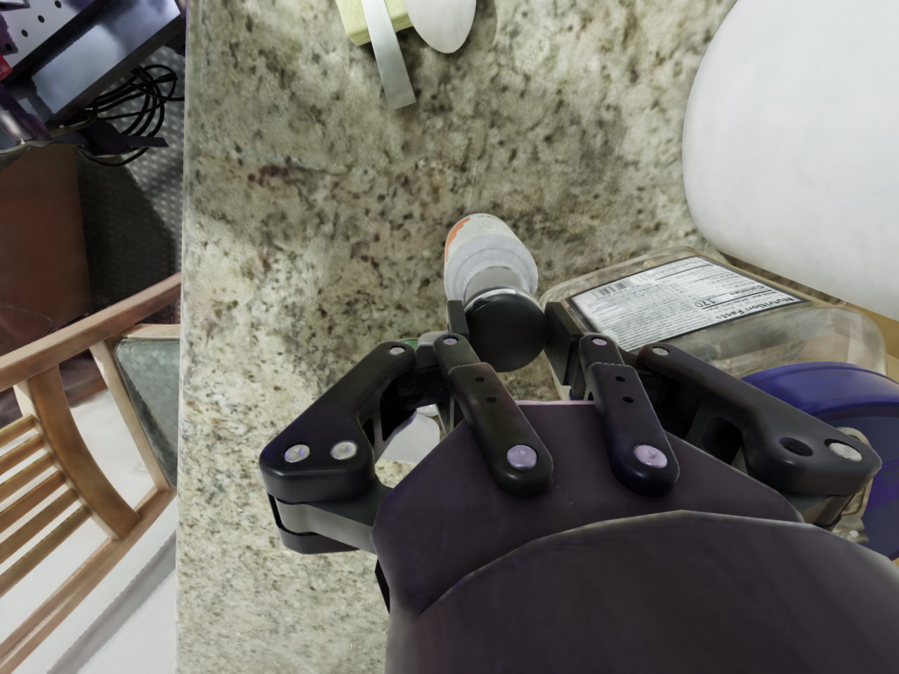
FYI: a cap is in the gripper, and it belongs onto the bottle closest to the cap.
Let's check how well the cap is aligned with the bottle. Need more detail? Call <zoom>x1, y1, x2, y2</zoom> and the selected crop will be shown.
<zoom>430, 240, 620, 430</zoom>
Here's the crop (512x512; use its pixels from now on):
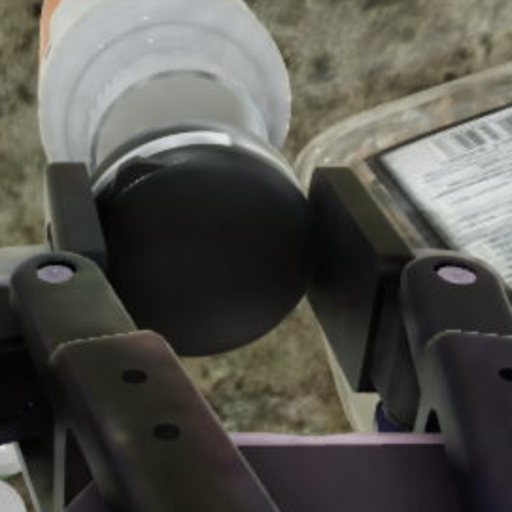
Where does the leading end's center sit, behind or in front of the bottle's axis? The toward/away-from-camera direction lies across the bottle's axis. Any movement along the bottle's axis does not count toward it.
Behind
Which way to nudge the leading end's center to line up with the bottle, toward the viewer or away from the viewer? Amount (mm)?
Toward, 10.3 mm
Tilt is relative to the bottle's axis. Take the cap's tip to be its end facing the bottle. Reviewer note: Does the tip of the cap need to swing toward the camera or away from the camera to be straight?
The tip needs to swing 5° away from the camera.
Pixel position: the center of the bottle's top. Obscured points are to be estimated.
(178, 157)
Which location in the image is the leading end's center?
(187, 222)
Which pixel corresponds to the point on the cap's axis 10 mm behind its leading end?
(195, 251)
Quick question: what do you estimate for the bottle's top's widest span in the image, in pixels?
181 px
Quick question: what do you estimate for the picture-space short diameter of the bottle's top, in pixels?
165 px
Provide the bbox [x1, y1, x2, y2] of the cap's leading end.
[75, 118, 301, 315]
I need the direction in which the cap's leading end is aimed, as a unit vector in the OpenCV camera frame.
[-0.01, -0.52, 0.85]
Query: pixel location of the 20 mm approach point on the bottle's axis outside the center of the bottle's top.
(193, 201)
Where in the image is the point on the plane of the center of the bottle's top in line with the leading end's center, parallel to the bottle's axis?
(184, 211)
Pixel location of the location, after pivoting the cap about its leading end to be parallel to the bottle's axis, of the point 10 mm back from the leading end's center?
(195, 247)
